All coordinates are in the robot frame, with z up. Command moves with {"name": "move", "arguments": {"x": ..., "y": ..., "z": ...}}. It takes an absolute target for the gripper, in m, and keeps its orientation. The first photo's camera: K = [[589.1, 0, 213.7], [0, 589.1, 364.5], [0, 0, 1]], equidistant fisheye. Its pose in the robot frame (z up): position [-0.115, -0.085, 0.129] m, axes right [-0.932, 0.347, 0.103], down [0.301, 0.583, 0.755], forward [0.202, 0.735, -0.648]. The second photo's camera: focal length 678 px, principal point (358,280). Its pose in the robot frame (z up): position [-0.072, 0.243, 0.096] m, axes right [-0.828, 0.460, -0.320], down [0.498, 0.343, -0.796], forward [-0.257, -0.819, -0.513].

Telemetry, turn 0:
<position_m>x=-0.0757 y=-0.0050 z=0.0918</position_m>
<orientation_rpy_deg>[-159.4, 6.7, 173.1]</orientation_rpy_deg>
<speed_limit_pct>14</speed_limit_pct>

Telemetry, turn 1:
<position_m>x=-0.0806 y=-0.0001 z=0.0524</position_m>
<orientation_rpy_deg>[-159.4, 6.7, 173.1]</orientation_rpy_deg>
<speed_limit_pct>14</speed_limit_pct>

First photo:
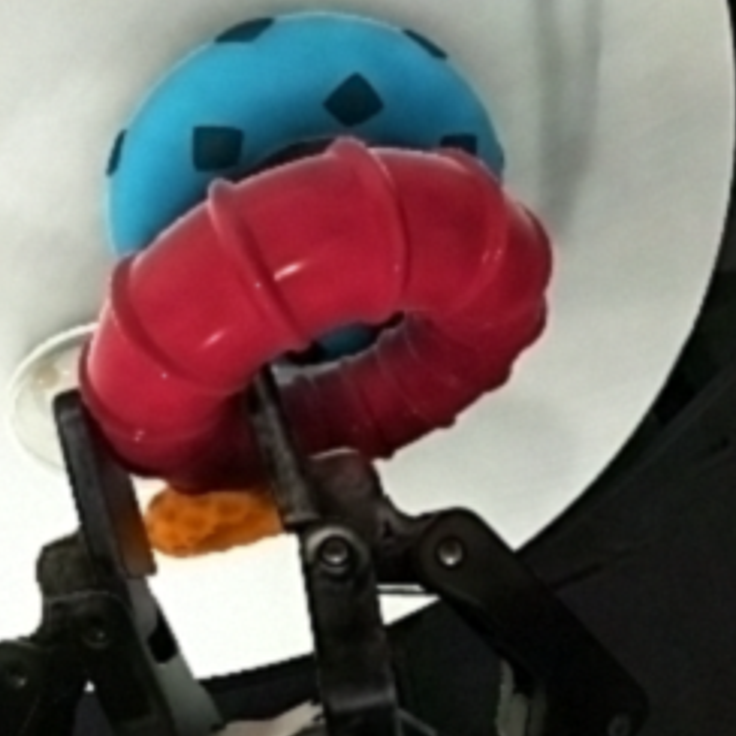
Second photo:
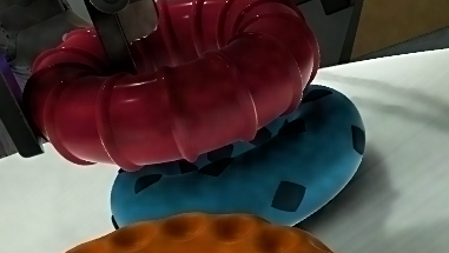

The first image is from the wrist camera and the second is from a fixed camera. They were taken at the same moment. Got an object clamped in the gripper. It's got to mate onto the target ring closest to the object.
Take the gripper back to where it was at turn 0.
{"name": "move", "arguments": {"x": -0.0757, "y": -0.0050, "z": 0.0918}}
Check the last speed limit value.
14%
